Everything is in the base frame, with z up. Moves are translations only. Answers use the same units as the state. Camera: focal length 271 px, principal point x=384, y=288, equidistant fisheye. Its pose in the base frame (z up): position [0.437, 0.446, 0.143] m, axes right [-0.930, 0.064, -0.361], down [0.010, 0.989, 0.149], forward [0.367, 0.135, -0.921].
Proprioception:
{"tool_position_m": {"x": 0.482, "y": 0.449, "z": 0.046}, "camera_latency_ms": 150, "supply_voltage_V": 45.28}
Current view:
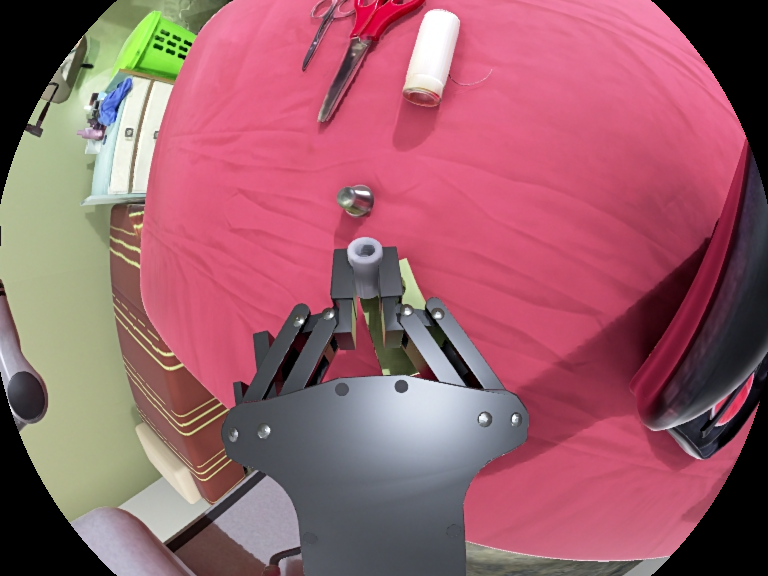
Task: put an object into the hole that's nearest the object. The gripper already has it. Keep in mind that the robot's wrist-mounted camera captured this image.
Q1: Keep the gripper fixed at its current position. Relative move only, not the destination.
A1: {"x": 0.000, "y": 0.000, "z": 0.000}
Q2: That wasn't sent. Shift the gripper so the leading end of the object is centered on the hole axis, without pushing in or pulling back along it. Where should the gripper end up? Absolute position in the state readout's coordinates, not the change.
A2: {"x": 0.473, "y": 0.448, "z": 0.043}
